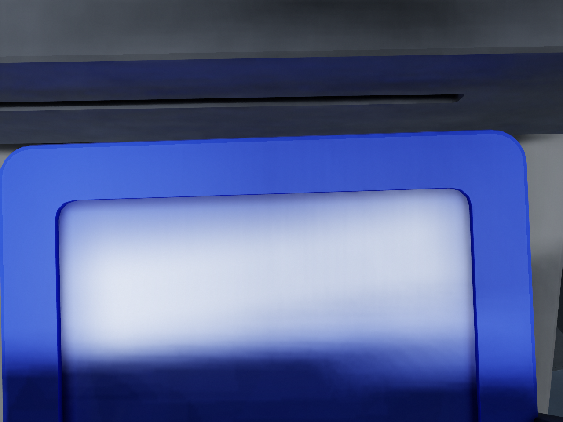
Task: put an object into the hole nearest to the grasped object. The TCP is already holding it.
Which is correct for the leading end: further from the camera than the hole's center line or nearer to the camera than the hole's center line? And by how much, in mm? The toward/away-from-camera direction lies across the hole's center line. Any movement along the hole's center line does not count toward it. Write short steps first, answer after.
Leading end at (261, 138), hole at (216, 102)
Gap along the axis ≈ 6.4 mm
Pushed straight in, it lands at (260, 90)
Its miss has a component of 11.8 px nearer to the camera
Scale that way ≈ 1.72 px/mm
Offset = 11.8 / 1.72 = 6.9 mm
=> nearer, 6.9 mm
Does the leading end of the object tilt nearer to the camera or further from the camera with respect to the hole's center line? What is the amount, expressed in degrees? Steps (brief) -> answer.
Leading end at (261, 138)
30 mm back along its center line: (268, 365)
If it were straight, that would be at (264, 367)
The difference has a component of 1.2 px further from the camera
At about 1.25 px/mm, that's 1.2 / 1.25 = 1.0 mm
Its back end leans asin(1.0 / 30) = 2° that way, so its leading end points nearer to the camera
=> nearer, 2 degrees
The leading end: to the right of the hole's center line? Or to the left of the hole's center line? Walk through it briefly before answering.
Leading end at (261, 138), hole at (216, 102)
Gap along the axis ≈ 6.4 mm
Pushed straight in, it lands at (260, 90)
Its miss has a component of 44.1 px to the right
Scale that way ≈ 7.24 px/mm
Offset = 44.1 / 7.24 = 6.1 mm
=> right
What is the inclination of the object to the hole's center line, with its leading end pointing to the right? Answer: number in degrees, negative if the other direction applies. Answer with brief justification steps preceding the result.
Leading end at (261, 138)
30 mm back along its center line: (268, 365)
If it were straight, that would be at (264, 367)
The difference has a component of 3.7 px to the right
At about 7.66 px/mm, that's 3.7 / 7.66 = 0.5 mm
Its back end leans asin(0.5 / 30) = 1° that way, so its leading end points to the left
=> -1
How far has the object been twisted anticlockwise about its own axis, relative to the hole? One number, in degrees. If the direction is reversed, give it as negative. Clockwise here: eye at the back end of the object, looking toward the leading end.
1
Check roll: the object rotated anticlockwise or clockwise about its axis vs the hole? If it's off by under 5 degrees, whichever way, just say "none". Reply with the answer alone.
none
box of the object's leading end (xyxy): [5, 127, 517, 149]
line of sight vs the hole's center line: 77 degrees
